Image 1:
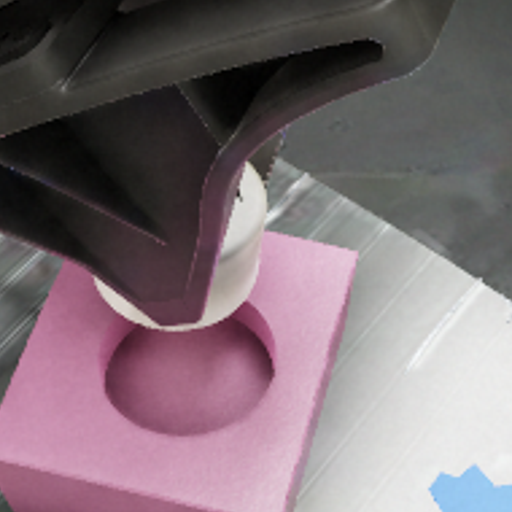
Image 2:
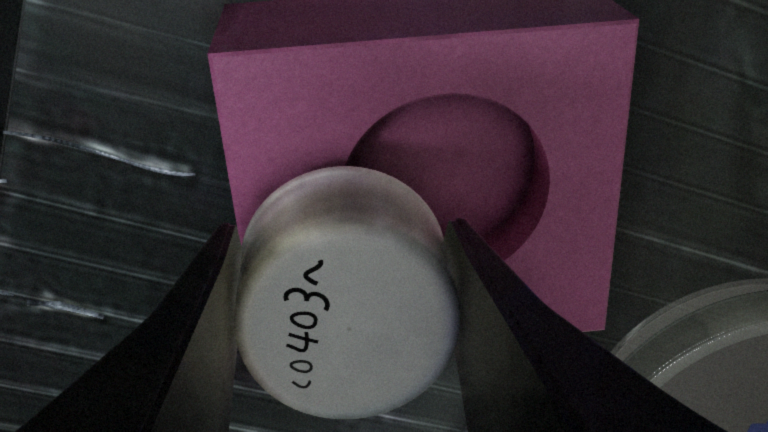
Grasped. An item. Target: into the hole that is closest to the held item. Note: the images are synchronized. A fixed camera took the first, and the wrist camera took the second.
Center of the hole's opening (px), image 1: (186, 356)
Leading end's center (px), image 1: (175, 261)
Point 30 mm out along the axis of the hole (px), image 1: (179, 283)
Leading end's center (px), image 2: (344, 262)
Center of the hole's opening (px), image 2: (445, 194)
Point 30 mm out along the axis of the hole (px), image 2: (474, 276)
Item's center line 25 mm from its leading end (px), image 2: (349, 327)
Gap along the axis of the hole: 6.8 mm
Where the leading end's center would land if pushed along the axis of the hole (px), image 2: (342, 244)
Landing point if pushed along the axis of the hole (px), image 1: (176, 277)

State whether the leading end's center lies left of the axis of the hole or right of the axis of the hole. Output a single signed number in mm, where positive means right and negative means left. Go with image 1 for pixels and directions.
-0.6

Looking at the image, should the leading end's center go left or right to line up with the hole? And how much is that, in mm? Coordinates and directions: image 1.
Right, 0.6 mm

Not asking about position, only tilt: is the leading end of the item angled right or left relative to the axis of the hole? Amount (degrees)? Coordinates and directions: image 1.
Left, 6 deg

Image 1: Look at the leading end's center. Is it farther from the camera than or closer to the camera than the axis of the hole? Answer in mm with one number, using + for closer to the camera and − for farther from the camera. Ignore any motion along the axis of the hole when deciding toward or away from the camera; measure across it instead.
-23.6

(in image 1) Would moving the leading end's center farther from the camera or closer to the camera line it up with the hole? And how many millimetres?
Closer, 23.6 mm
